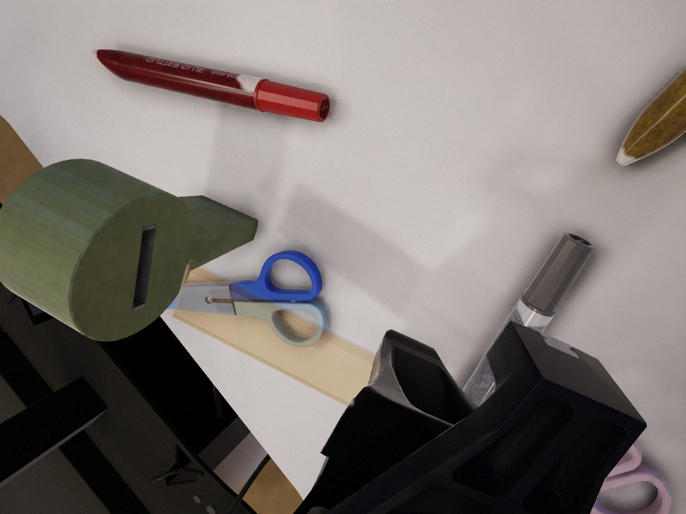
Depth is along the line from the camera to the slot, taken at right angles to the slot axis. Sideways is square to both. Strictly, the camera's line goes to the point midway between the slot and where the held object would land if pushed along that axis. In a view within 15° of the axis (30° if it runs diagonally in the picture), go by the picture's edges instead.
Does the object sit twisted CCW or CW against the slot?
It sits twisted 4° CCW.
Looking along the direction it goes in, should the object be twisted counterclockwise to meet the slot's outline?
No.
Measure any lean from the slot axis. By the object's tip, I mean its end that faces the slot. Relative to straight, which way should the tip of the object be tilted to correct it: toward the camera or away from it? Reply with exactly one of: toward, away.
away
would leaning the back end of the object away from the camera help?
no
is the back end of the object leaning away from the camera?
yes
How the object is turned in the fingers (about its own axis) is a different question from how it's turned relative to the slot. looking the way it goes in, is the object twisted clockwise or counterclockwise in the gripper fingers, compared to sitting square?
counterclockwise
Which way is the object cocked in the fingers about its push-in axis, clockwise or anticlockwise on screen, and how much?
anticlockwise, 4°
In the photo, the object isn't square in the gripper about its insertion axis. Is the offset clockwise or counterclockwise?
Counterclockwise
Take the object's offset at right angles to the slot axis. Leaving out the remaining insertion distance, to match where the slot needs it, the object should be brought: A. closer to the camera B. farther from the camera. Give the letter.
A
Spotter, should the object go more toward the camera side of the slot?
Yes
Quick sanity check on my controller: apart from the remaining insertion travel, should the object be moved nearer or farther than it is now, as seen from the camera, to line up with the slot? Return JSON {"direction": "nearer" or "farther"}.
{"direction": "nearer"}
